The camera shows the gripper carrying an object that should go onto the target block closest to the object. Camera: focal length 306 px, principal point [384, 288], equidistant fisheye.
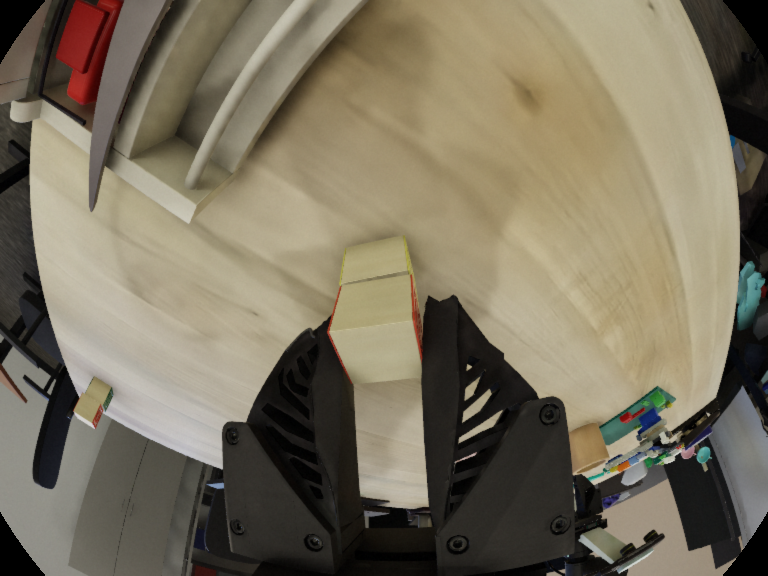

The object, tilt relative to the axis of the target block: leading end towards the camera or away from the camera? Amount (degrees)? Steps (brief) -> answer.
If it were straight, the object would be seen about 43° from end-on
It's seen about 38° from end-on
Its rear end leans 43 - 38 = 5° towards the camera, so its leading end points away from the camera
Answer: 5° away

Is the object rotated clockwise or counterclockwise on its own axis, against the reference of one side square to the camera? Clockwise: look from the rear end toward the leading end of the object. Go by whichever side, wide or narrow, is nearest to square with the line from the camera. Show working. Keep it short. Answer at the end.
Across its leading end, its midline runs from [349, 312] to [417, 302]
Square to the camera, that would run from [348, 304] to [417, 310]
So it's rolled about 16° counterclockwise
Answer: Counterclockwise

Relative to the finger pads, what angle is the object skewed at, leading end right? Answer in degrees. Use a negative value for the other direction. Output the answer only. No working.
0

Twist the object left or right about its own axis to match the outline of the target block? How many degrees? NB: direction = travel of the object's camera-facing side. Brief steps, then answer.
Across its leading end, its midline runs from [349, 312] to [417, 302]
Matched to the target block, that would run from [349, 312] to [417, 301]
So it's rolled about 1° right
Answer: 1° left

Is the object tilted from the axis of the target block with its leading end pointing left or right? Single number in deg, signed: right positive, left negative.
+3

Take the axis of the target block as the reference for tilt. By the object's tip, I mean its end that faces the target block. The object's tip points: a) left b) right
b

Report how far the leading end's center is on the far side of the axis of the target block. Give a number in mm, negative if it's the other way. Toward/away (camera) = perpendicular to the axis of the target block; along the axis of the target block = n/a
-0.4

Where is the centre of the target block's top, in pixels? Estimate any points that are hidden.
[381, 302]

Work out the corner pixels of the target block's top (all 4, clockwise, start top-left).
[338, 283], [409, 269], [421, 318], [358, 329]

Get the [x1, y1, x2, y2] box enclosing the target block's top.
[338, 269, 421, 329]

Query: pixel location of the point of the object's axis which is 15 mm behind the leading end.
[381, 330]

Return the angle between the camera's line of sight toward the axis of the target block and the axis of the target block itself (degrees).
42

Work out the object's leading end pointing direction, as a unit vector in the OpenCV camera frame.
[0.04, -0.56, 0.83]

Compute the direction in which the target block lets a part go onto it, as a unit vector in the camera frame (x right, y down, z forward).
[-0.01, -0.64, 0.77]

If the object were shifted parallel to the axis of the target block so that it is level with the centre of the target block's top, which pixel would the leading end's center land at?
[382, 301]

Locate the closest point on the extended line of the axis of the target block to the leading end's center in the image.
[382, 308]
